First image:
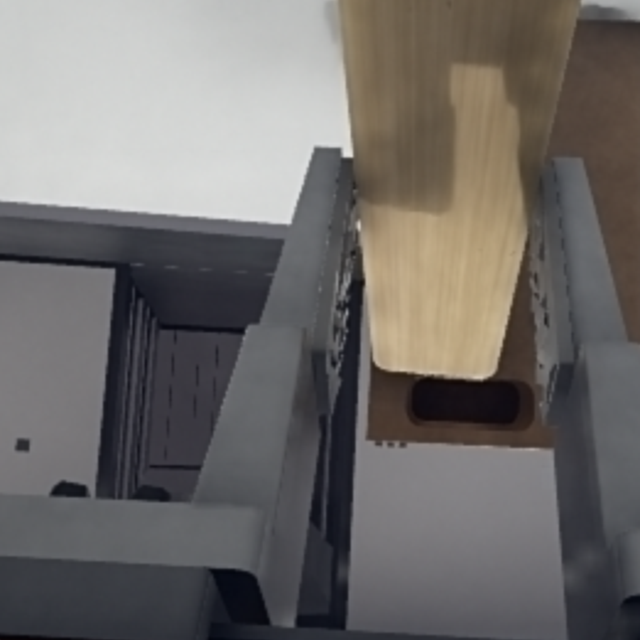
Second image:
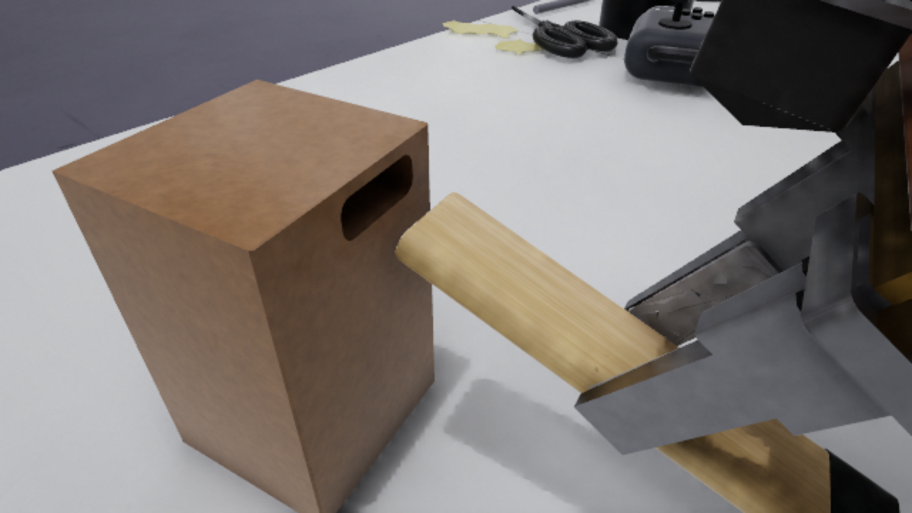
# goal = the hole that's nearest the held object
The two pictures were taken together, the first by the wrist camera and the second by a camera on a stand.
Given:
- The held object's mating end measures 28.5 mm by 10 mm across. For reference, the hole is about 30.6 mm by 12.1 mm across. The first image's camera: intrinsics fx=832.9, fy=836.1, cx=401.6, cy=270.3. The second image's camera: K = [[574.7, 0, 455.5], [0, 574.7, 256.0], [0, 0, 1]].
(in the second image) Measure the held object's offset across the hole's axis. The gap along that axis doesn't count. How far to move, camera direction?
13 mm toward the camera.

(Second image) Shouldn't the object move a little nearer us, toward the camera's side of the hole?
Yes

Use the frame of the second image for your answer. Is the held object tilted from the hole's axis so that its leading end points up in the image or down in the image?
Up

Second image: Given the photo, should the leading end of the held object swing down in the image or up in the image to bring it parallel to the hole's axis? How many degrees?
Down, 17°

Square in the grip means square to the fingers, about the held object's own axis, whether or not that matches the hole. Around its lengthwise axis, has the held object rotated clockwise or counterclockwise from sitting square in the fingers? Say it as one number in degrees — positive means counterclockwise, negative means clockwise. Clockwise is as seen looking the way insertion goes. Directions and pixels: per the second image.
-2

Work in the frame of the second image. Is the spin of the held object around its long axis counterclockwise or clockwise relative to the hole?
Clockwise

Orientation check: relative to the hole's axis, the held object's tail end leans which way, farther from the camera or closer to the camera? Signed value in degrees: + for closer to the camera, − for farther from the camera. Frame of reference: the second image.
-13

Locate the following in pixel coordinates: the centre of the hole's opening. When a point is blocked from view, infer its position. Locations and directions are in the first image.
[470, 403]

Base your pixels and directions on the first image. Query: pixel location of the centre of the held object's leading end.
[435, 357]

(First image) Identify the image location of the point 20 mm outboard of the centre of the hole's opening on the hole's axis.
[473, 405]

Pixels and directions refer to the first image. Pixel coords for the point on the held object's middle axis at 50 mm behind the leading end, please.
[442, 244]

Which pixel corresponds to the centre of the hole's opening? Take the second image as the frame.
[379, 196]

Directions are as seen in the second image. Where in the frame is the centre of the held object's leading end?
[424, 221]

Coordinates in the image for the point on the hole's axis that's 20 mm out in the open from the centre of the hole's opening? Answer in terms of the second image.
[448, 218]

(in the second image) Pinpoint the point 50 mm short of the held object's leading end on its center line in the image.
[579, 332]

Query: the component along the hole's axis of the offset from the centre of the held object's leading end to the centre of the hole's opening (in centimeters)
0.7 cm

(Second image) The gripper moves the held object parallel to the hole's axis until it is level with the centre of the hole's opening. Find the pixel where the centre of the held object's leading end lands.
[401, 213]

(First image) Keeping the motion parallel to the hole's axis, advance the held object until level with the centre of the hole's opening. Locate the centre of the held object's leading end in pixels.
[435, 358]

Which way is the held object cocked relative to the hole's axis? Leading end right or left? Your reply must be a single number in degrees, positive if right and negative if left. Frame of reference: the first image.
-2

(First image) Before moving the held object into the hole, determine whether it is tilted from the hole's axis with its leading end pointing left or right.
Left
